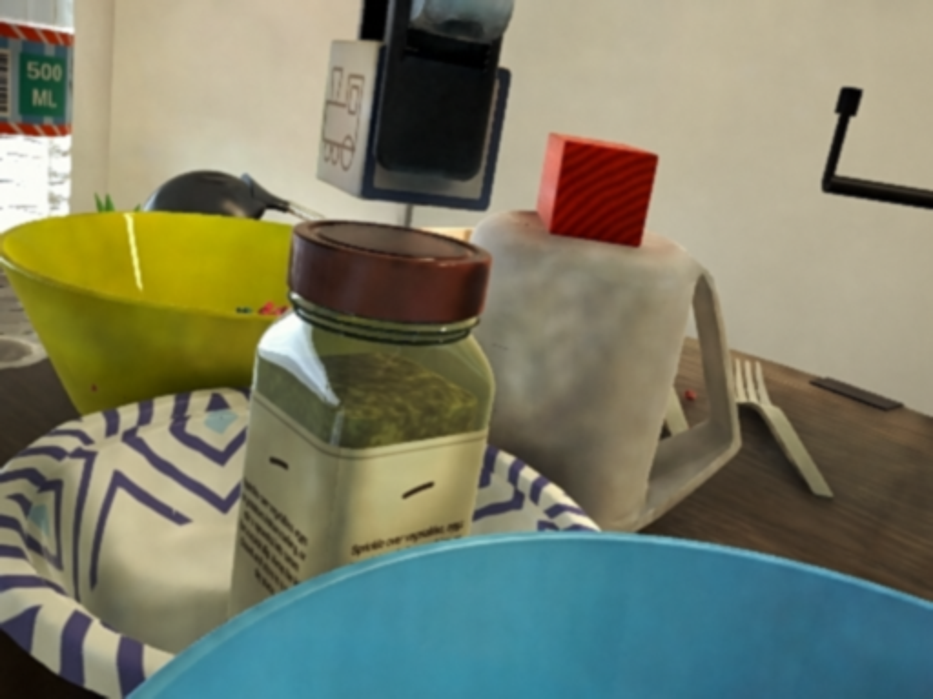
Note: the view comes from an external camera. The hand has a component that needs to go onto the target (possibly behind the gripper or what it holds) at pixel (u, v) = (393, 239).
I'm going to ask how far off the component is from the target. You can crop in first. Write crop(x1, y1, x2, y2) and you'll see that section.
crop(240, 0, 650, 410)
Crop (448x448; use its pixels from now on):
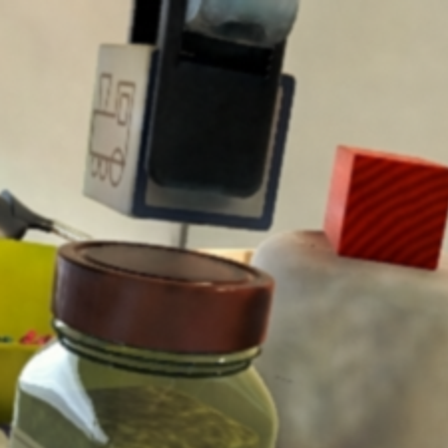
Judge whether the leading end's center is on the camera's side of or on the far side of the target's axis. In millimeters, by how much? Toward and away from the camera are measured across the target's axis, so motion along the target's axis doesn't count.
Can't tell exactly from this view: somewhere between 1.0 mm to the camera's side and 9.0 mm to the far side. A closer look or another angle would help.
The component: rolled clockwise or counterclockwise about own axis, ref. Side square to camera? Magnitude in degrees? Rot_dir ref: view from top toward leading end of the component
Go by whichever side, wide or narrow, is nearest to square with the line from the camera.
Counterclockwise, 24°
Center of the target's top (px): (167,261)
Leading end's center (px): (172,213)
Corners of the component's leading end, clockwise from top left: (78,194), (208,209), (272,233), (128,218)
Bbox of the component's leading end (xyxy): [78, 194, 272, 233]
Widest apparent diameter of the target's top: 223 px
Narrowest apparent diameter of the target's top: 38 px
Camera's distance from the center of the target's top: 18.8 cm
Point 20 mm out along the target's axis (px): (181,159)
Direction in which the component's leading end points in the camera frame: [-0.16, 0.95, 0.27]
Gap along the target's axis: 8.9 mm
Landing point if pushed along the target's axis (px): (167,257)
